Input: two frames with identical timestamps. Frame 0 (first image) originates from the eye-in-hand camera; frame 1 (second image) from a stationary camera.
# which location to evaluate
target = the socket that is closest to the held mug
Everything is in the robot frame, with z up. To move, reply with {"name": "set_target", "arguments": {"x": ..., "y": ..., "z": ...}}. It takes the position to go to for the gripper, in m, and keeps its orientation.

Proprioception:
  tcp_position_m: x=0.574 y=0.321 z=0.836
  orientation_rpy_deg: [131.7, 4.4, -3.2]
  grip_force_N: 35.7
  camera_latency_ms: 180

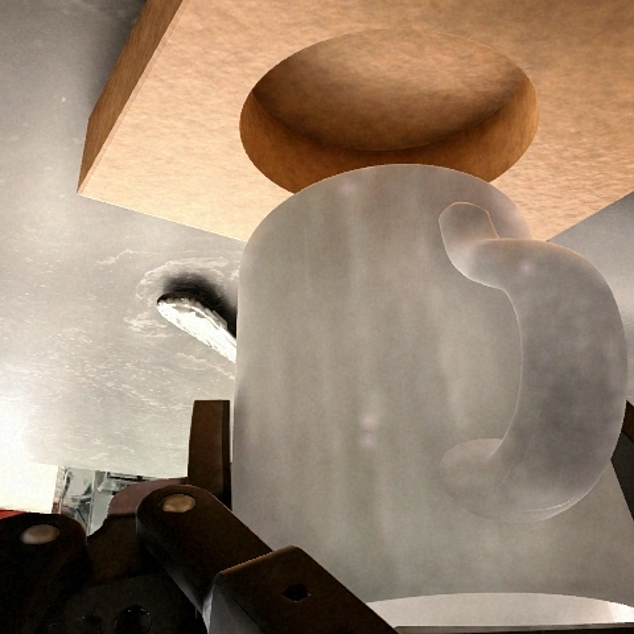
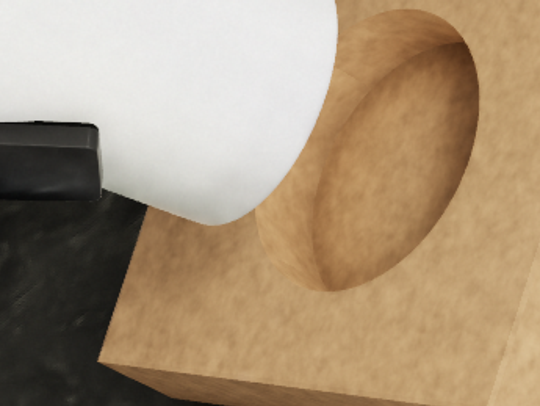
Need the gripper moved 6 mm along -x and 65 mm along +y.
{"name": "set_target", "arguments": {"x": 0.568, "y": 0.386, "z": 0.836}}
